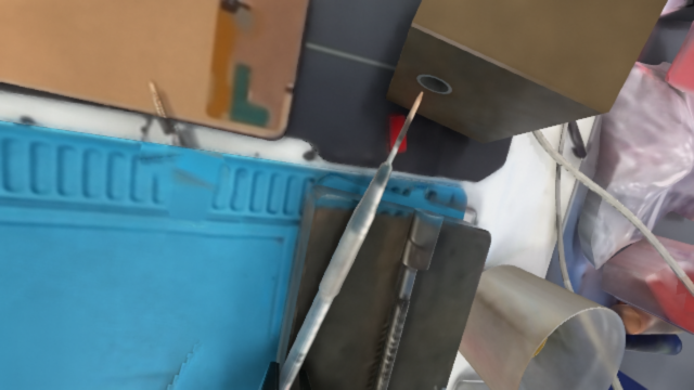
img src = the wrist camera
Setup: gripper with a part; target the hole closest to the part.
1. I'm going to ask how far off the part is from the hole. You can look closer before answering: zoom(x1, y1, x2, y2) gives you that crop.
zoom(320, 0, 470, 150)
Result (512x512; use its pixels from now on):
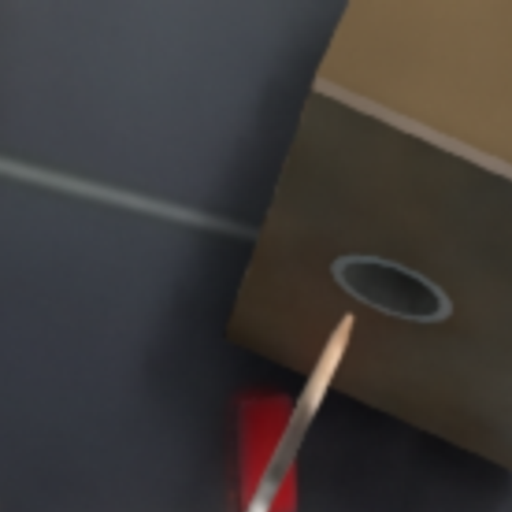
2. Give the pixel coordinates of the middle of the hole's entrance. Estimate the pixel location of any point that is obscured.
[390, 289]
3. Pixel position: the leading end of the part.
[350, 314]
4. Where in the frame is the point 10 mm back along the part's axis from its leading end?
[301, 419]
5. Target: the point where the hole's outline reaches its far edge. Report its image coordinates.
[381, 307]
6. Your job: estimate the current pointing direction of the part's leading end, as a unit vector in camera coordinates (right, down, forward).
[0.41, -0.90, -0.15]
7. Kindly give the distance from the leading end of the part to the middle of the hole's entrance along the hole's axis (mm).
4.8 mm
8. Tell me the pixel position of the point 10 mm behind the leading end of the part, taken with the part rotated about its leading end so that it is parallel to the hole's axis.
[302, 418]
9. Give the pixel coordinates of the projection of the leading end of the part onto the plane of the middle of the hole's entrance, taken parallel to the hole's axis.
[374, 263]
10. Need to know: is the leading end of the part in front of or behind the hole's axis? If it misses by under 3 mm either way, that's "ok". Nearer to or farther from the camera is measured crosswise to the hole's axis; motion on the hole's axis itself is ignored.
in front
